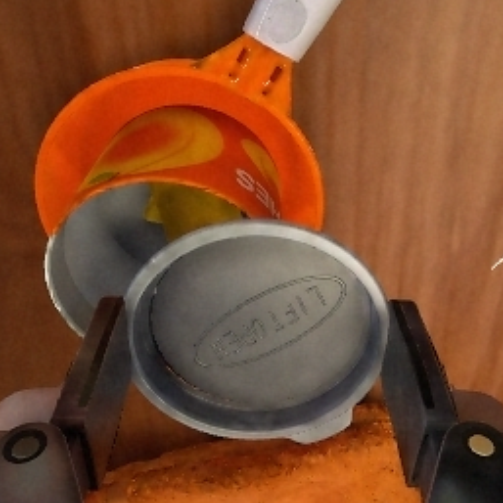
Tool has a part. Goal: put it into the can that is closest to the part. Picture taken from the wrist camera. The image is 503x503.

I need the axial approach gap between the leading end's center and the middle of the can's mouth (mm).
11.5 mm
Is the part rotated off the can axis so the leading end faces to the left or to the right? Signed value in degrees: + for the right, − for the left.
0
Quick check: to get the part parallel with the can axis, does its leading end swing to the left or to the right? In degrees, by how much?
0 deg
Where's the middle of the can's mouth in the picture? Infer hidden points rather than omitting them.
x=167, y=284
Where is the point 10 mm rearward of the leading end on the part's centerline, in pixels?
x=257, y=345
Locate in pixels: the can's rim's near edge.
x=175, y=182
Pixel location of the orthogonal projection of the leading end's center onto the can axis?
x=160, y=311
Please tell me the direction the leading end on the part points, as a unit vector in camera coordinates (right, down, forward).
[-0.04, -0.47, 0.88]
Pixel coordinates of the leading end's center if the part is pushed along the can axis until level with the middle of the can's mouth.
x=257, y=293
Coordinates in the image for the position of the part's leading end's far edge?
x=241, y=406
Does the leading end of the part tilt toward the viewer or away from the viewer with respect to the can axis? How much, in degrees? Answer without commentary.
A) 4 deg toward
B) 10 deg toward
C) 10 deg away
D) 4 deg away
D
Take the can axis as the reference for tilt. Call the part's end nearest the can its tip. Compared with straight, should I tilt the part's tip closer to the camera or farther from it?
Closer to the camera.
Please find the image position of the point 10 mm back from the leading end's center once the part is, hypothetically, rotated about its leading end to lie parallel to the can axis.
x=257, y=348
